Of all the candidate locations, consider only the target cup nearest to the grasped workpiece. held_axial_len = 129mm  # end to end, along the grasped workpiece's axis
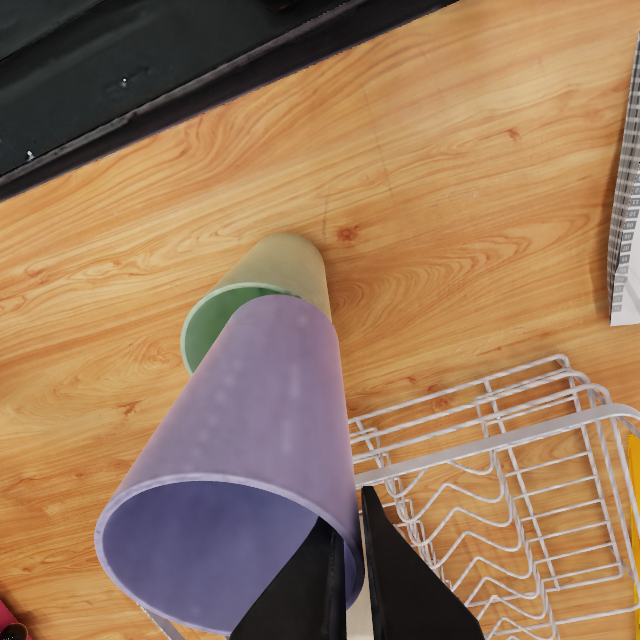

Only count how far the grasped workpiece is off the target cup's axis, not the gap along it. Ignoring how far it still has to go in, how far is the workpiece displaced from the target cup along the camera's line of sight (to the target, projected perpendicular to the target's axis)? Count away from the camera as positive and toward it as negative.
-17 mm

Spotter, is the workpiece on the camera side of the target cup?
Yes

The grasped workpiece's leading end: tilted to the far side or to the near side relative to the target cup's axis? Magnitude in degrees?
4.6° to the near side

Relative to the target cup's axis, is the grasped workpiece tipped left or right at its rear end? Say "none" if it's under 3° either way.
none

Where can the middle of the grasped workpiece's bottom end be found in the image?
(282, 342)

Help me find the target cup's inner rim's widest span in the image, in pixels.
146

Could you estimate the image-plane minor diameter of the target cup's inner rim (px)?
123

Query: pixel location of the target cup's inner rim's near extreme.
(275, 290)

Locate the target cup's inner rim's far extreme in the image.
(240, 409)

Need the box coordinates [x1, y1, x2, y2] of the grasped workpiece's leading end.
[226, 292, 338, 385]

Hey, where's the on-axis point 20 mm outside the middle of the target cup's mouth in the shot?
(250, 373)

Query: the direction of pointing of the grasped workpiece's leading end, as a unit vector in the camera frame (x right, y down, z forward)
[0.07, -0.53, 0.84]

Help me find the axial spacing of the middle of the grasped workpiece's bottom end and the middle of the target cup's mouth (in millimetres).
8

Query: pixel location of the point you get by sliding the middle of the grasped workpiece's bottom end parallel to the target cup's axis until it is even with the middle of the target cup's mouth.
(283, 335)
